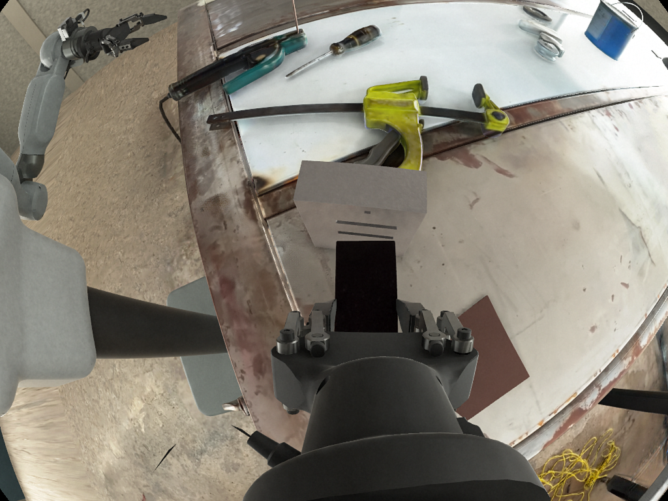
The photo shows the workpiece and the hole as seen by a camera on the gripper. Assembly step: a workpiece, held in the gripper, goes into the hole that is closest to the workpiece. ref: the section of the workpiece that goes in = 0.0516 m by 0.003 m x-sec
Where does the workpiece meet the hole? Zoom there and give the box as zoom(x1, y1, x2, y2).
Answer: zoom(270, 180, 470, 380)
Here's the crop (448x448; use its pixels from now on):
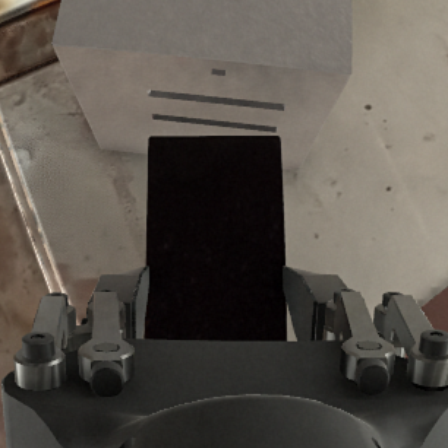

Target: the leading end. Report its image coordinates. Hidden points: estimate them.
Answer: [214, 136]

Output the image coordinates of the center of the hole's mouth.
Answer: [216, 100]

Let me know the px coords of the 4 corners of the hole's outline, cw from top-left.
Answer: [146, 89], [286, 104], [284, 110], [148, 96]

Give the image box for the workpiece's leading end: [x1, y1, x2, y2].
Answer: [148, 135, 280, 138]

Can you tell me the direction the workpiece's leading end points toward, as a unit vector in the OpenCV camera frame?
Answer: [0.02, -0.95, 0.31]

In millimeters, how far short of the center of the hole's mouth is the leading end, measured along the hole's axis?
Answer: 16.4 mm

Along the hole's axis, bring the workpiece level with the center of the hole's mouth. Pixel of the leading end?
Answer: [218, 98]

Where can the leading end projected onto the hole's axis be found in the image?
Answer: [212, 138]

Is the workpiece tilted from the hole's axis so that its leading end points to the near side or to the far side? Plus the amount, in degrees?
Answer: 1° to the far side

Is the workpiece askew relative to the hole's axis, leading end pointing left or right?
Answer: Left

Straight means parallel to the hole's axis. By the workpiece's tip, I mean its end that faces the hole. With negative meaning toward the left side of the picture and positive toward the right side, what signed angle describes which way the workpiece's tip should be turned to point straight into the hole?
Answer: +7°

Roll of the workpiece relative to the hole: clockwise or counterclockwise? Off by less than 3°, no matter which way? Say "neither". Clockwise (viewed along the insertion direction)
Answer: neither
